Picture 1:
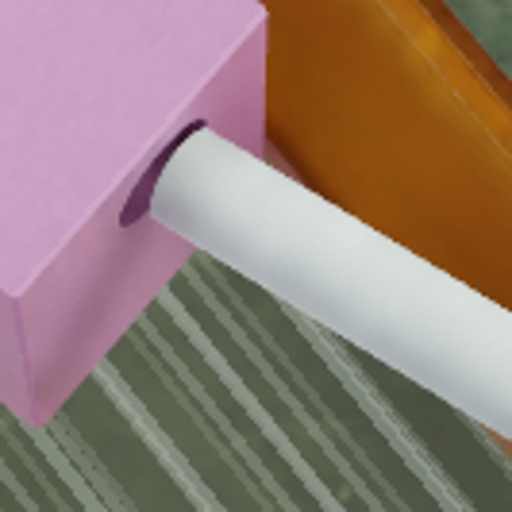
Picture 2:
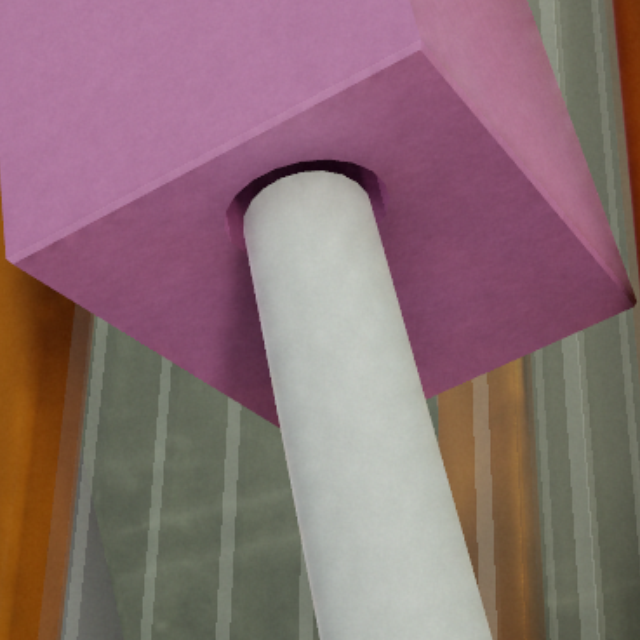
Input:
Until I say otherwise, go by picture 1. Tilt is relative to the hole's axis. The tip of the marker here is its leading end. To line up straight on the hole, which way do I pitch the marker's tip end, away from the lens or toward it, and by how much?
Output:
Toward the lens, 7°
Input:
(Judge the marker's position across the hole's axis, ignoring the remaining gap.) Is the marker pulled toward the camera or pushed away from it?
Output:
pulled
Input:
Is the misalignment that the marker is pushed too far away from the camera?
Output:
No
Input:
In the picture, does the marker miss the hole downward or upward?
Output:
It misses upward in the picture.
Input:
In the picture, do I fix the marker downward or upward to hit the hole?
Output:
Fix it downward in the picture.
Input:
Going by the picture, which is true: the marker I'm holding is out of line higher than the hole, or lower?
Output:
higher
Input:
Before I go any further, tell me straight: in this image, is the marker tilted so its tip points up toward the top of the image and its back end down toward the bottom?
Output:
No
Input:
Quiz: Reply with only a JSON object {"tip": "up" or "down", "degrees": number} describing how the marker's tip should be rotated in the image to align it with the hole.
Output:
{"tip": "up", "degrees": 6}
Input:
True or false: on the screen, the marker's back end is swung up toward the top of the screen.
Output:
True
